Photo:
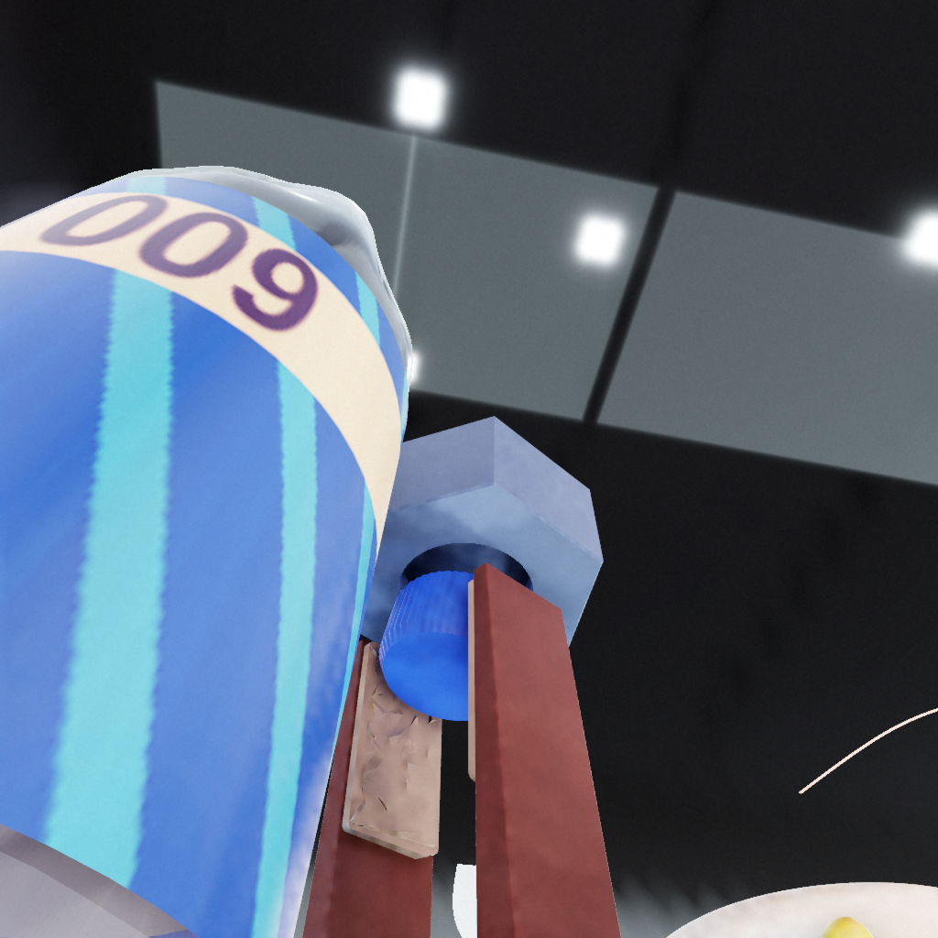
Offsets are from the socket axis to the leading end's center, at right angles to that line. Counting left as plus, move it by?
-1 mm
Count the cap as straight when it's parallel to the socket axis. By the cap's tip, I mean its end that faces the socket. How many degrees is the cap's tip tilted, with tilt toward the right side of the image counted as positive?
7°
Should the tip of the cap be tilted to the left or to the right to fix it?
The tip should be tilted to the left.
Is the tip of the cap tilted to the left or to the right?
The tip is tilted to the right.
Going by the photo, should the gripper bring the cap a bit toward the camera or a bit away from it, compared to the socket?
A bit toward the camera, 3 mm.
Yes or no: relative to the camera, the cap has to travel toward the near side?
Yes
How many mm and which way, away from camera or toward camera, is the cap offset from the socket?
3 mm away from the camera.
